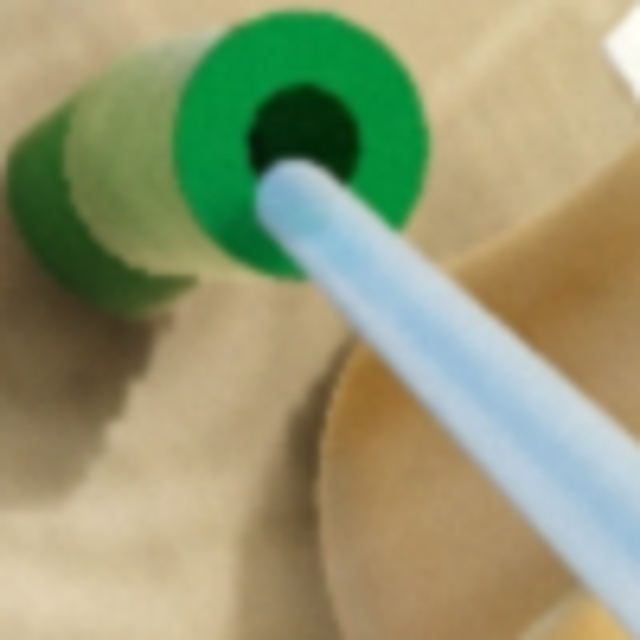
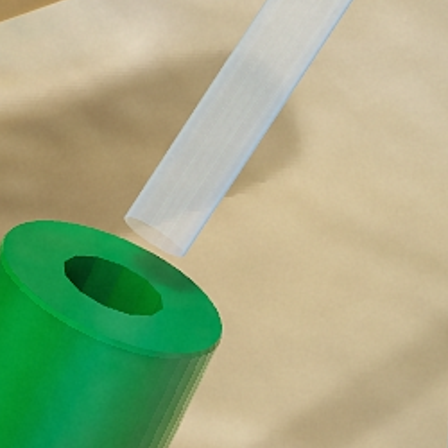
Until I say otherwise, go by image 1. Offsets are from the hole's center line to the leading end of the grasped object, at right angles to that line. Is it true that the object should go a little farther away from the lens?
Yes
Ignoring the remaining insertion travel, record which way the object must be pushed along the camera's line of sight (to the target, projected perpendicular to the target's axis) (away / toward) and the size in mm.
Away, 2.9 mm
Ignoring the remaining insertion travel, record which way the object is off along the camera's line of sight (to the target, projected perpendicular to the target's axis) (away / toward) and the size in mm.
Toward, 2.9 mm
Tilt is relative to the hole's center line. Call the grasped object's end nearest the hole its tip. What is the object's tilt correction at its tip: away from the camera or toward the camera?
The tip needs 10° toward the camera.
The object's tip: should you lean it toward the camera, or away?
toward
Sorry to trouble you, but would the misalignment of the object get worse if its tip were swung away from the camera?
Yes
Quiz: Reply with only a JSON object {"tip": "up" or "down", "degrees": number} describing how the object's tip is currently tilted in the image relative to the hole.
{"tip": "up", "degrees": 9}
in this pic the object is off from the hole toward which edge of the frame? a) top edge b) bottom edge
b
